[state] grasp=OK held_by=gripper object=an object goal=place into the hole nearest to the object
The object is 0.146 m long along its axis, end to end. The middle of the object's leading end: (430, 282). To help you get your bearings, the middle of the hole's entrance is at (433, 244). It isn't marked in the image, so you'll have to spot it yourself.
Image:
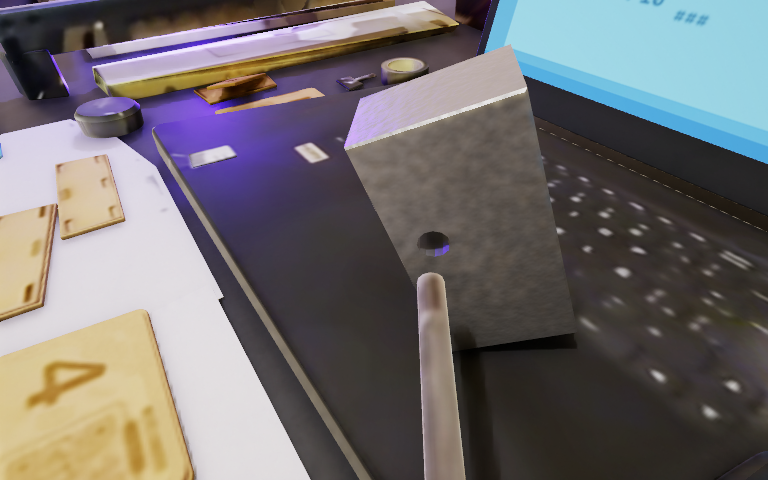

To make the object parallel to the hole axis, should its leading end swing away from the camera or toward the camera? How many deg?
0.4° toward
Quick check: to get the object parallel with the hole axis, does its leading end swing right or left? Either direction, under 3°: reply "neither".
right
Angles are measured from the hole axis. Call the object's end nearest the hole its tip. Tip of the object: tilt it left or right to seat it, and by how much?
Right by 4.0°
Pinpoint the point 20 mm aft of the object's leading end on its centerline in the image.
(434, 338)
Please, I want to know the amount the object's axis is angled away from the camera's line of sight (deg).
45.6
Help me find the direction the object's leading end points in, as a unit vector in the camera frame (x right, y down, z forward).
[0.03, -0.64, 0.76]
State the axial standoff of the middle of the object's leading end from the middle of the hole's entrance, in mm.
16.8
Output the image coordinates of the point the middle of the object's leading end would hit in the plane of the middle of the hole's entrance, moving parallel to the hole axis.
(431, 244)
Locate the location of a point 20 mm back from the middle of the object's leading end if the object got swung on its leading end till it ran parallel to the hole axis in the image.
(429, 338)
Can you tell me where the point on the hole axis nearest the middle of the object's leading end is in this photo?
(432, 282)
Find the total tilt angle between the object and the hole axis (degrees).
4.0
